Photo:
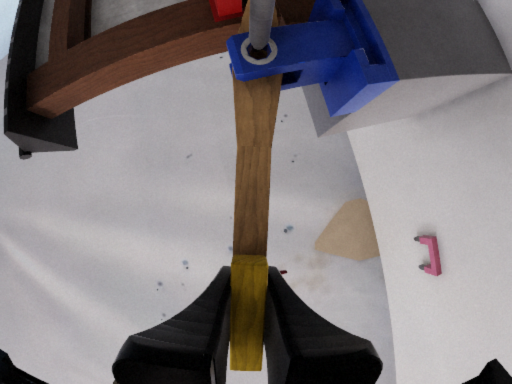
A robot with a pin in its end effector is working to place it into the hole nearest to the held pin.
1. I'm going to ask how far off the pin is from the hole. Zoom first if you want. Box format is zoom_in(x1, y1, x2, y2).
zoom_in(210, 0, 310, 100)
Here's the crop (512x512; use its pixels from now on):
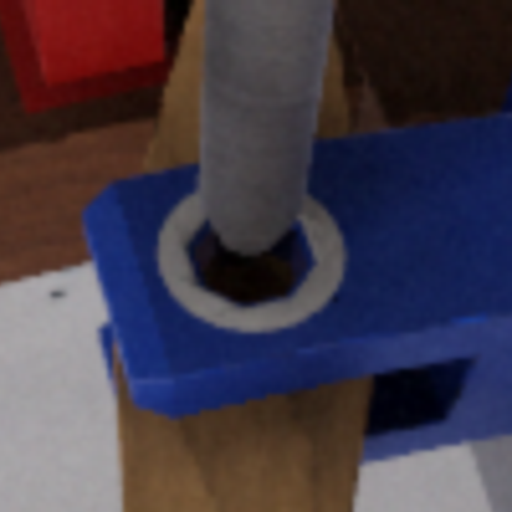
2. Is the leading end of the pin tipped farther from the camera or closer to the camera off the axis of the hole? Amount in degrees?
Closer, 4 degrees
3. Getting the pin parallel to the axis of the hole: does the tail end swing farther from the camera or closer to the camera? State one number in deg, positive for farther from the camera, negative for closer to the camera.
-4
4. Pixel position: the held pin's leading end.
(247, 234)
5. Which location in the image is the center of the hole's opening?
(250, 252)
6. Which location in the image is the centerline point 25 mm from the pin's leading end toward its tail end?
(267, 19)
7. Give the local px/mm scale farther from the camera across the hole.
10.2
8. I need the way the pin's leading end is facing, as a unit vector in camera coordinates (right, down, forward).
[-0.04, 0.07, 1.00]
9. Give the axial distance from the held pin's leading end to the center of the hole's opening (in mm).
1.8 mm
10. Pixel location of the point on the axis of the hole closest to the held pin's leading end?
(252, 241)
